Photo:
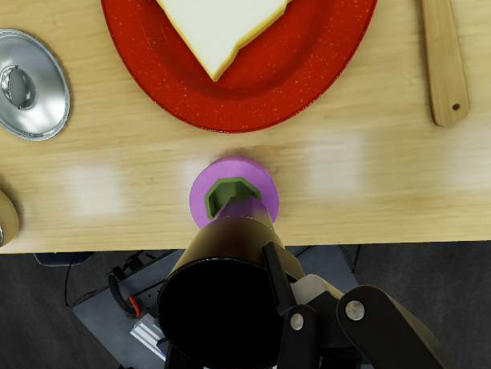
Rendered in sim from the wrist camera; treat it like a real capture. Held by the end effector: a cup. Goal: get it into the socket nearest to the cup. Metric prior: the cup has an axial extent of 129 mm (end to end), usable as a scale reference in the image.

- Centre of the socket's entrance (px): [233, 205]
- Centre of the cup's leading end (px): [243, 218]
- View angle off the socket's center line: 21 degrees
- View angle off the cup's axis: 24 degrees
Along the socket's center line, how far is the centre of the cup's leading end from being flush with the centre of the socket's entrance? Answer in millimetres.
Unclear at this size: about 7 to 34 mm. A closer look would help.
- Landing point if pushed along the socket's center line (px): [244, 210]
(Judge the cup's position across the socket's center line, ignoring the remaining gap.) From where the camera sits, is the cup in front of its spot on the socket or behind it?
behind
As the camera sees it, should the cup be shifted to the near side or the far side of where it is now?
the near side
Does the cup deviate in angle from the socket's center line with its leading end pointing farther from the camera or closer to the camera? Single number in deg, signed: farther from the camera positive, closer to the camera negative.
0
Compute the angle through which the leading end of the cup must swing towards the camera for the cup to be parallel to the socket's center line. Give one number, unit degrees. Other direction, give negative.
0
